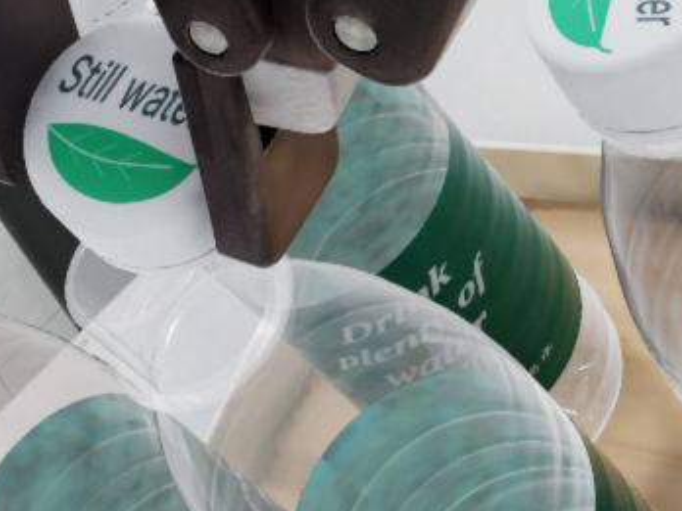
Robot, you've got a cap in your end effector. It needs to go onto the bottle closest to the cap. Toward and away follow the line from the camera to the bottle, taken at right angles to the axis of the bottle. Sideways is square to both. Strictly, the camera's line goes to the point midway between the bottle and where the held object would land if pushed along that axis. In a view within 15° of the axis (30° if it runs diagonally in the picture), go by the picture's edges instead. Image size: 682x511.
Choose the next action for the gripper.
Tilt the cap's tail end 23° further from the camera, pivoting on its leading end. Move the cap 13.4 mm toward the bottom of the picture and 5.5 mm further from the camera. Then guide it straight on.

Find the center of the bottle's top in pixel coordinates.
x=134, y=257

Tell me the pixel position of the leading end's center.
x=171, y=162

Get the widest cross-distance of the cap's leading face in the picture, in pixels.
235

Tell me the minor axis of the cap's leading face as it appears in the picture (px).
203

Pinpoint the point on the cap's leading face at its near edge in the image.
x=250, y=233

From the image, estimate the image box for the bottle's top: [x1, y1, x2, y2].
[64, 183, 207, 334]

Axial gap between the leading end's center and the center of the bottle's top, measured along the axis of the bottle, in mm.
11.0 mm

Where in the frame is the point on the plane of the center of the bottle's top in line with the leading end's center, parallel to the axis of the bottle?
x=215, y=205

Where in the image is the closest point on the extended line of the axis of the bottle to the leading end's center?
x=88, y=216

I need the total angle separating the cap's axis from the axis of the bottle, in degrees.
23
